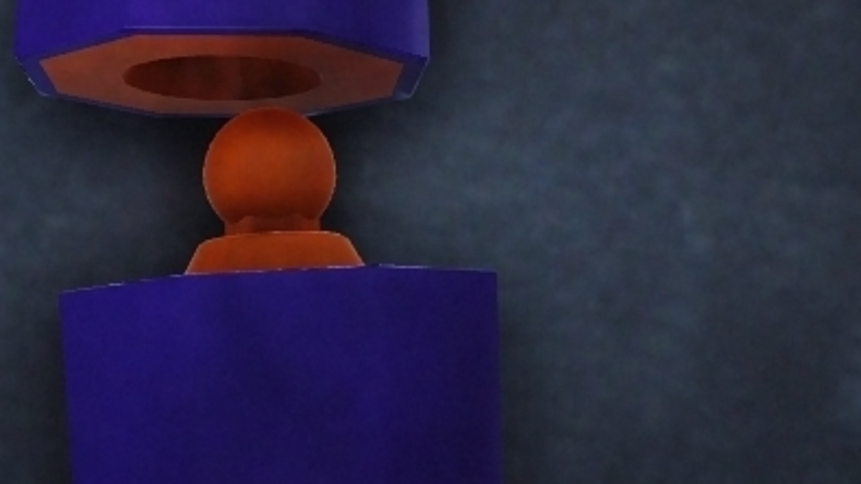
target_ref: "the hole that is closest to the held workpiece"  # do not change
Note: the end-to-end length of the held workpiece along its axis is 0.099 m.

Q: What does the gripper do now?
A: Swing the held workpiece's back end 4 degrees left, pivoting on its leading end. Shift the held workpiece 3.7 mm left and 4.1 mm away from the camera. Then slide it straight in.

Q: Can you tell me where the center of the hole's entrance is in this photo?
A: (222, 77)

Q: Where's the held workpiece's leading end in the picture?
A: (266, 108)

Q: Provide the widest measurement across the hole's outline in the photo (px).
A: 192 px

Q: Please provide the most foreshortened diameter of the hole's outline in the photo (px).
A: 40 px

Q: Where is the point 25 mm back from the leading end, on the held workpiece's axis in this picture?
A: (281, 410)

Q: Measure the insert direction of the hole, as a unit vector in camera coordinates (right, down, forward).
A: [0.02, -1.00, 0.09]

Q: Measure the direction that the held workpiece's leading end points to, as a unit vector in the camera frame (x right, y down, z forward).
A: [-0.05, -0.99, 0.10]

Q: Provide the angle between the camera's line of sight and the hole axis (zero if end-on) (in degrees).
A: 78 degrees

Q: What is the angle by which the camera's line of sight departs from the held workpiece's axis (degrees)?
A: 79 degrees

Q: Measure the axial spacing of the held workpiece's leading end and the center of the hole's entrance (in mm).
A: 3.4 mm

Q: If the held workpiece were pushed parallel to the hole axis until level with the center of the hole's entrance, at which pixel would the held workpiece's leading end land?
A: (266, 68)

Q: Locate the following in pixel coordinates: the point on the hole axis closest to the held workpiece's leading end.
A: (221, 117)
